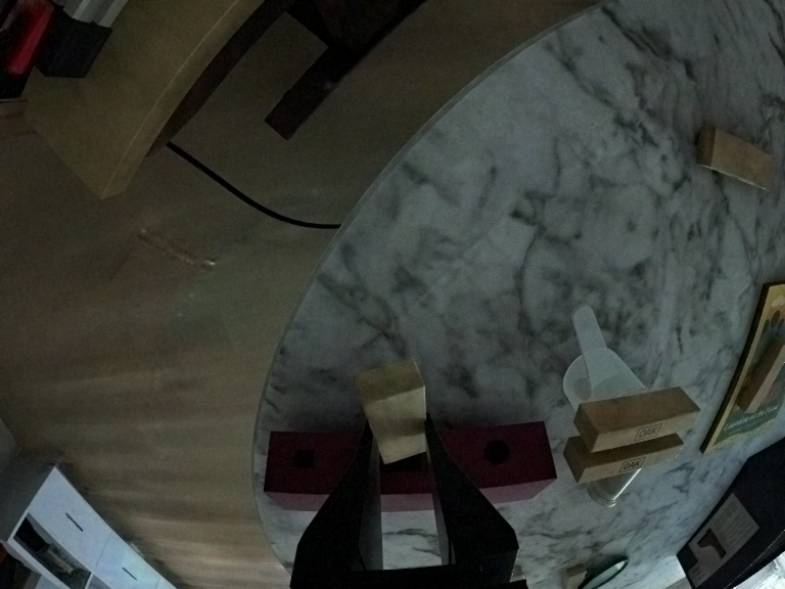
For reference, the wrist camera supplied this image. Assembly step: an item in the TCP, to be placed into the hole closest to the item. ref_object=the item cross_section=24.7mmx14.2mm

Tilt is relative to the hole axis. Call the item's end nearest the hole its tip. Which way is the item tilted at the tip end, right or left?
Right
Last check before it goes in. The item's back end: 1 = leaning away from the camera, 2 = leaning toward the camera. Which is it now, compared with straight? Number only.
2
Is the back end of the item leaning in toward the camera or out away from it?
toward
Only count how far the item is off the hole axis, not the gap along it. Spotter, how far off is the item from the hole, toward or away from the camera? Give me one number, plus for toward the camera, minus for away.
-2 mm
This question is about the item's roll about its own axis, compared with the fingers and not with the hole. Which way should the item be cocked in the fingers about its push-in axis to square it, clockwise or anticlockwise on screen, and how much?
clockwise, 14°
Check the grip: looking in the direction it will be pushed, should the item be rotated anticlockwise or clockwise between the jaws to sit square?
It should be rotated clockwise between the jaws.
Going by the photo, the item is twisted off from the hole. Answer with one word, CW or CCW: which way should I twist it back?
CW
